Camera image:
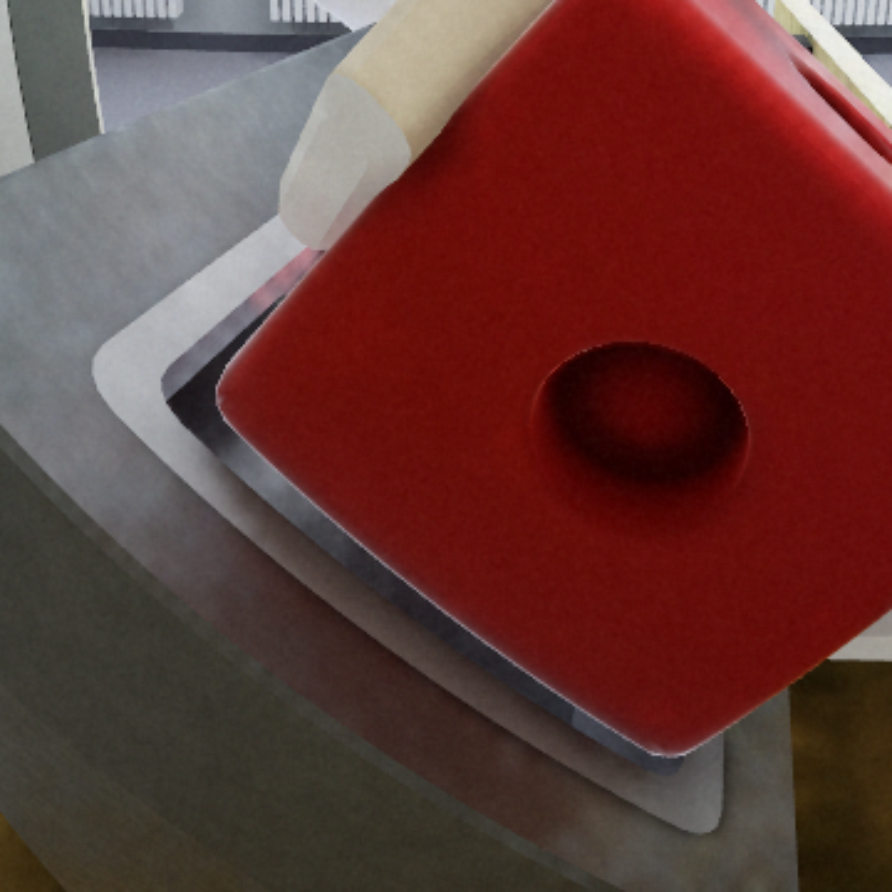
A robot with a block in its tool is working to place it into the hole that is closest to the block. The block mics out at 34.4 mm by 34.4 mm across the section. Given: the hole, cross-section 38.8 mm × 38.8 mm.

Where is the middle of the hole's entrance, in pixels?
(491, 449)
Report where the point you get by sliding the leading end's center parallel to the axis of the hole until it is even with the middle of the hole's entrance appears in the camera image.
(489, 479)
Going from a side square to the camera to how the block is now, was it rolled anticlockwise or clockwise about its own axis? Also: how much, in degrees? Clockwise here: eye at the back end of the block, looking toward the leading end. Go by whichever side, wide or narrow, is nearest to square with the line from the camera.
anticlockwise, 12 deg
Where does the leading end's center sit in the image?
(498, 470)
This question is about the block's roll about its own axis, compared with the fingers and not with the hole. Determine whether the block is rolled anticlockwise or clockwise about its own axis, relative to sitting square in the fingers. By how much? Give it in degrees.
clockwise, 1 deg
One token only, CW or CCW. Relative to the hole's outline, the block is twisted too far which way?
CW
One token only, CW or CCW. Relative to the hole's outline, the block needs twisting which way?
CCW
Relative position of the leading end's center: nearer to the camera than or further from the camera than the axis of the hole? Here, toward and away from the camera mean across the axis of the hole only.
nearer
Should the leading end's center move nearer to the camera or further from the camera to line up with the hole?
further
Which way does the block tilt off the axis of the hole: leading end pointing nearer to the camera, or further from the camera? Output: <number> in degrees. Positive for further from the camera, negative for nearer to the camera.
-1
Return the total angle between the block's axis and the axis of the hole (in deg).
1 deg
